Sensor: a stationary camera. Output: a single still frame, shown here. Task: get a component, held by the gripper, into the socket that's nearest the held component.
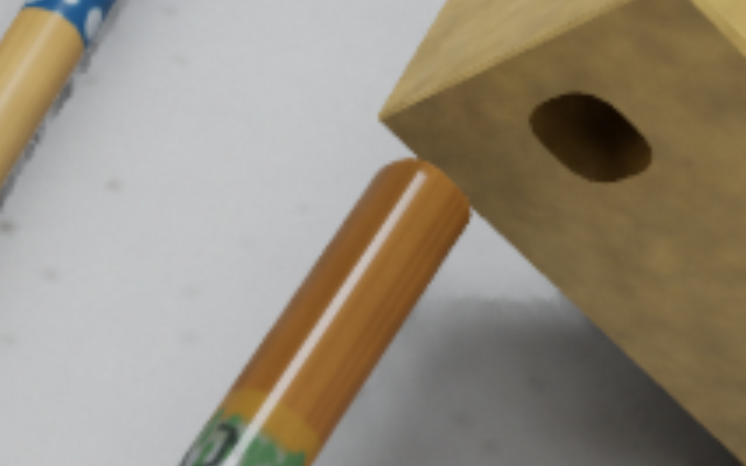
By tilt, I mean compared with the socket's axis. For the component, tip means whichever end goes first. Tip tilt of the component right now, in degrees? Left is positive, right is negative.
-3°

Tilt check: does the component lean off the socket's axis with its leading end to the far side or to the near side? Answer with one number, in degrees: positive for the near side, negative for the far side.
+3

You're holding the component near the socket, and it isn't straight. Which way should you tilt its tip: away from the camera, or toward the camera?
away

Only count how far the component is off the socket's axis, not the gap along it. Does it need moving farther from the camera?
No.

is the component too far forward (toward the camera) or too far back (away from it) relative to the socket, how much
too far back, 4.6 mm
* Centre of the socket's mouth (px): (590, 138)
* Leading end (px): (428, 188)
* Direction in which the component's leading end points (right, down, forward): [0.48, -0.74, 0.46]
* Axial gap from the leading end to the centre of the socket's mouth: 6.7 mm
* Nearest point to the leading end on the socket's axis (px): (552, 210)
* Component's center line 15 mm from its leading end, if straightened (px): (333, 356)
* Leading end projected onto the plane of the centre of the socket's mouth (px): (468, 118)
